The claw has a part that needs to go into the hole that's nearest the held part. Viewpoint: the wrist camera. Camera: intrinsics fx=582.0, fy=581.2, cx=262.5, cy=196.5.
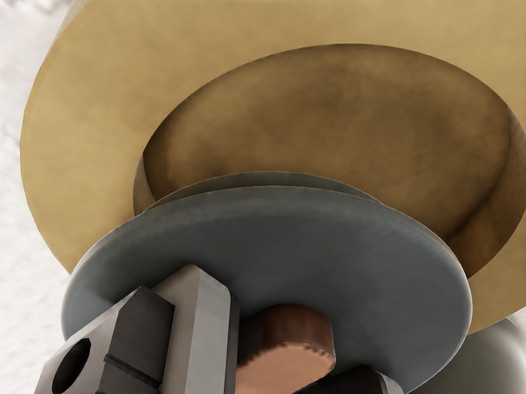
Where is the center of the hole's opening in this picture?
(329, 217)

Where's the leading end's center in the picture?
(265, 277)

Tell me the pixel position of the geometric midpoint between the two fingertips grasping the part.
(257, 387)

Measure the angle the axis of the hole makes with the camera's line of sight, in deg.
47 deg

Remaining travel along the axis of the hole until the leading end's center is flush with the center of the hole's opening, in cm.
0.8 cm

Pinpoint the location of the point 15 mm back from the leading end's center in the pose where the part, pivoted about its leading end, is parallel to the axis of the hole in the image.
(266, 358)

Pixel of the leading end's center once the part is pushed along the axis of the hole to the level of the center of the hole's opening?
(264, 239)

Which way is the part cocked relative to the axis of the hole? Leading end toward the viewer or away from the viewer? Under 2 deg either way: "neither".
neither

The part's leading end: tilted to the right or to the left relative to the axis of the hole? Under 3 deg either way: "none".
none

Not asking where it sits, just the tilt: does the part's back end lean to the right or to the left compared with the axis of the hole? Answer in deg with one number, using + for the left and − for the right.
-1

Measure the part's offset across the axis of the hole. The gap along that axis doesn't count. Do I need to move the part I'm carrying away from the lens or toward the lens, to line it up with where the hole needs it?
I need to move it toward the lens.
